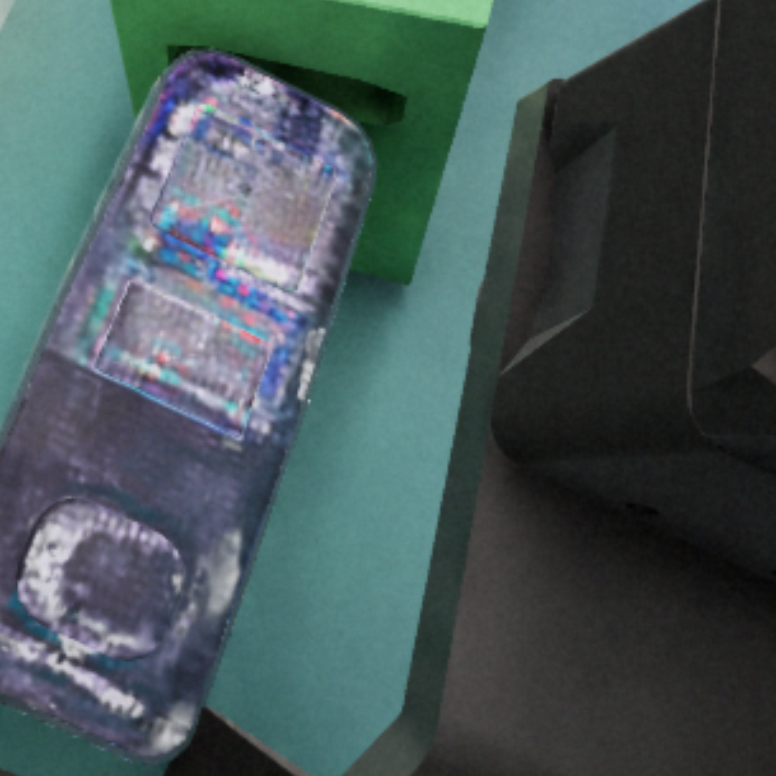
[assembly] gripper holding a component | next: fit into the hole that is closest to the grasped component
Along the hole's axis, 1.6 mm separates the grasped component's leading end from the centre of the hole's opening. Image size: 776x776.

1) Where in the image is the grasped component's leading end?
[279, 88]
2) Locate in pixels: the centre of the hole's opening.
[281, 83]
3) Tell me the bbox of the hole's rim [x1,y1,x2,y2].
[167, 44, 406, 124]
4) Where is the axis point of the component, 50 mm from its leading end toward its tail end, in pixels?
[190, 320]
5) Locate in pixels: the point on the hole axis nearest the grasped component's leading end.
[279, 90]
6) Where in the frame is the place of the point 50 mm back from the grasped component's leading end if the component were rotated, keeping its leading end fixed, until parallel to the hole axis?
[201, 314]
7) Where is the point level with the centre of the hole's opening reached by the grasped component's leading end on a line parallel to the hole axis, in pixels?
[281, 82]
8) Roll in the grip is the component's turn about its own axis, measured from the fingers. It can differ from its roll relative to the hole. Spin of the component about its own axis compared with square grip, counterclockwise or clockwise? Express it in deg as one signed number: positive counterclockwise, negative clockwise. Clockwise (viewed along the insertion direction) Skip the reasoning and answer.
0
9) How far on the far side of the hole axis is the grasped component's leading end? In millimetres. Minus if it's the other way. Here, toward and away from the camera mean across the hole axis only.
-0.5
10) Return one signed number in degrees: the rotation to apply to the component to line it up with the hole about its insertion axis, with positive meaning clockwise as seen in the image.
-26
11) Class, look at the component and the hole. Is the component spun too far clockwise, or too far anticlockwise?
clockwise
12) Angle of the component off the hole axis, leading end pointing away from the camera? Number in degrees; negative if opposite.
-7
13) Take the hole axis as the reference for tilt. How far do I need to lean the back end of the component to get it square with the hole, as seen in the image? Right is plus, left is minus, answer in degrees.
2°
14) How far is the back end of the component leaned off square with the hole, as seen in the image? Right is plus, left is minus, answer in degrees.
-2°
